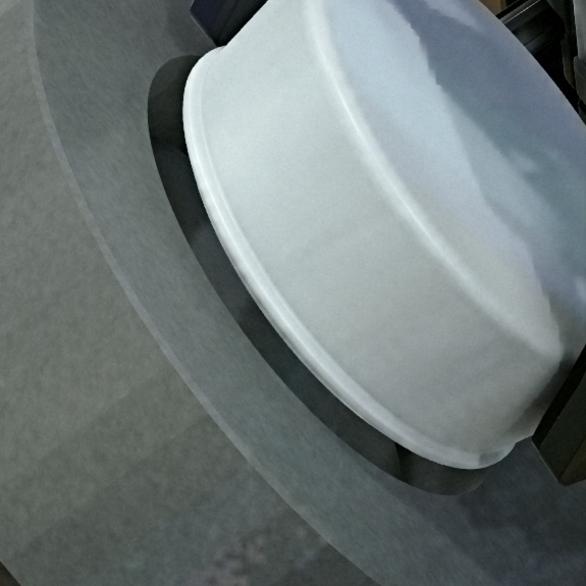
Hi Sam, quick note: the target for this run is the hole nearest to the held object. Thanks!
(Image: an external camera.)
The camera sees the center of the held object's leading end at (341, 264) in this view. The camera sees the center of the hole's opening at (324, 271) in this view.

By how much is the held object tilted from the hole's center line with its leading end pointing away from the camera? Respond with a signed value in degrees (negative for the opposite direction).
2
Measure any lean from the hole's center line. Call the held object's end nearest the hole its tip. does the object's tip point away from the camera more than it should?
yes
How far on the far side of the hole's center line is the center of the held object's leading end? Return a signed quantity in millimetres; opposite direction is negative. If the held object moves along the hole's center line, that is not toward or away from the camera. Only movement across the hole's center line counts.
-6.2
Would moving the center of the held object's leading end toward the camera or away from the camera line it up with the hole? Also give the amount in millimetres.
6.2 mm away
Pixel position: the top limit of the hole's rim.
(170, 59)
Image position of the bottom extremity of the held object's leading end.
(484, 460)
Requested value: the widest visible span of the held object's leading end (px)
482
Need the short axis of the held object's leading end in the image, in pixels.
189
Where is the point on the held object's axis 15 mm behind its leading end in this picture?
(423, 205)
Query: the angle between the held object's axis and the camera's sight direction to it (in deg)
67
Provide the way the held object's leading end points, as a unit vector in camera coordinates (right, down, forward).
[-0.72, 0.55, 0.43]
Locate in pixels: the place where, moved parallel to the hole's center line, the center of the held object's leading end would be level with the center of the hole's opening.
(314, 284)
